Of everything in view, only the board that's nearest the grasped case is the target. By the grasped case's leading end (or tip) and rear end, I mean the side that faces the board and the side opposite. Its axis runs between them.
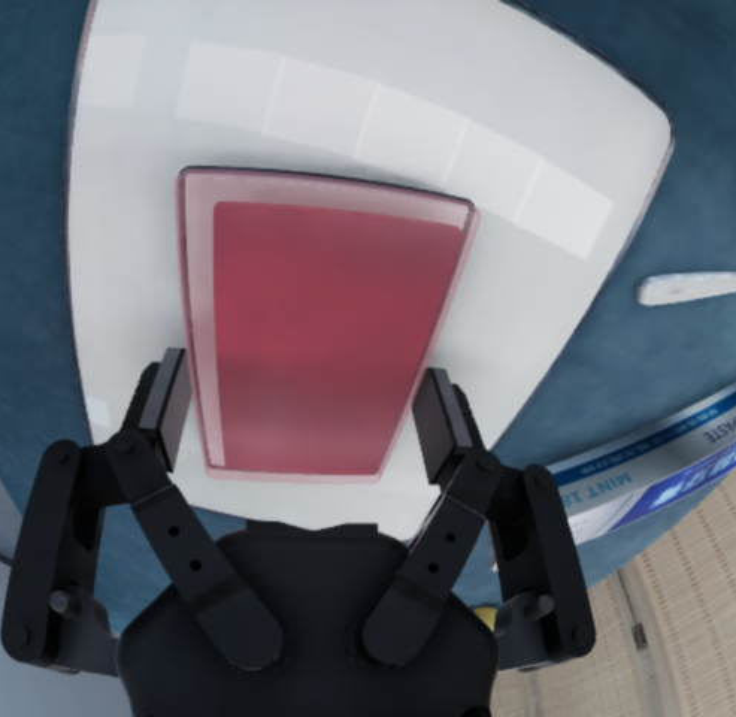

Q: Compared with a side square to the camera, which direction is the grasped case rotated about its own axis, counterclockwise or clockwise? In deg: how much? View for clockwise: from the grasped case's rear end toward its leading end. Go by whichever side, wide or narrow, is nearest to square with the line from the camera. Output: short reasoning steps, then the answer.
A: Across its leading end, its midline runs from (189, 359) to (418, 374)
Square to the camera, that would run from (191, 369) to (421, 364)
So it's rolled about 7° clockwise
Answer: clockwise, 7 degrees
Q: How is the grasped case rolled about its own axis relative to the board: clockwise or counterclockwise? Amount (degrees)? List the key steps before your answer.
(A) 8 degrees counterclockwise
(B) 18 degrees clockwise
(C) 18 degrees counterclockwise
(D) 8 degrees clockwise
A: Across its leading end, its midline runs from (189, 359) to (418, 374)
Matched to the board, that would run from (189, 345) to (413, 386)
So it's rolled about 8° counterclockwise
Answer: A
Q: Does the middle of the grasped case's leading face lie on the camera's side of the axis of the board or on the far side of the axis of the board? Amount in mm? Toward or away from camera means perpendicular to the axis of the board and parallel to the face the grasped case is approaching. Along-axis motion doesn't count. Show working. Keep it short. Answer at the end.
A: Leading end at (306, 367), board at (310, 344)
Gap along the axis ≈ 17.1 mm
Pushed straight on, it lands at (309, 341)
Its miss has a component of 2.5 px towards the camera
Scale that way ≈ 2.09 px/mm
Offset = 2.5 / 2.09 = 1.2 mm
Answer: camera's side, 1.2 mm
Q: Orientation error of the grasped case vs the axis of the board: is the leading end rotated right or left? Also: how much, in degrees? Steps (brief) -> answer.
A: Leading end at (306, 367)
10 mm back along its center line: (307, 386)
If it were straight, that would be at (304, 384)
The difference has a component of 2.5 px right
At about 2.92 px/mm, that's 2.5 / 2.92 = 0.9 mm
Its rear end leans asin(0.9 / 10) = 5° that way, so its leading end points left
Answer: left, 5 degrees
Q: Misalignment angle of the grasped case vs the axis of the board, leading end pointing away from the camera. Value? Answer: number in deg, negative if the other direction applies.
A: -3
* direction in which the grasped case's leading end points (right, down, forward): [-0.06, -0.64, 0.77]
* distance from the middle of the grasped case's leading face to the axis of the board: 1.3 mm
